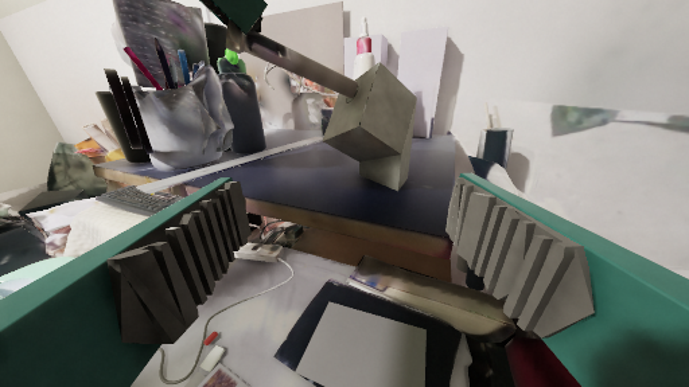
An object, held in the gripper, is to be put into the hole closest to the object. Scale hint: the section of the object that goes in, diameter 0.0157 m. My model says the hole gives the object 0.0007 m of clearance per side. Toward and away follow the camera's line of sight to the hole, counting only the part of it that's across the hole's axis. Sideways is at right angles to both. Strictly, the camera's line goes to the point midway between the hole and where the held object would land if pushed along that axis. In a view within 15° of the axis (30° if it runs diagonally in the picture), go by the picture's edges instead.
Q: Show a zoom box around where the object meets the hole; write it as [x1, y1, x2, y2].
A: [270, 10, 410, 150]
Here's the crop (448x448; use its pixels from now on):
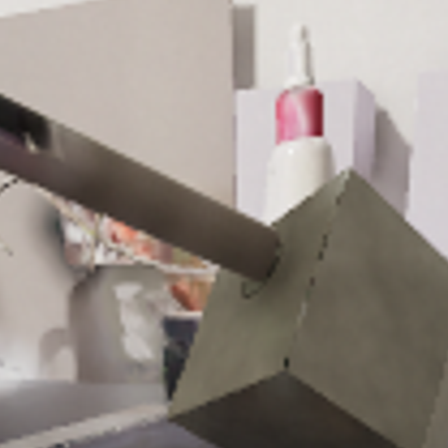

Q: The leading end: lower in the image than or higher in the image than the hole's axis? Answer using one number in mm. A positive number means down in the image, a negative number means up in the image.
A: -3.8

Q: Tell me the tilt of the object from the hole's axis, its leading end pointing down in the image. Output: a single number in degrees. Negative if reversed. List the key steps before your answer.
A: Leading end at [264, 255]
50 mm back along its center line: [105, 181]
If it were straight, that would be at [119, 142]
The difference has a component of 40.1 px down in the image
At about 4.09 px/mm, that's 40.1 / 4.09 = 9.8 mm
Its tail end leans asin(9.8 / 50) = 11° that way, so its leading end points up in the image
Final answer: -11
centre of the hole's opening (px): [260, 269]
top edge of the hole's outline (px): [277, 244]
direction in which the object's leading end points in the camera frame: [0.86, 0.16, 0.48]
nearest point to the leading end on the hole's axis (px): [250, 261]
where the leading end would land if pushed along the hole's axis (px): [275, 263]
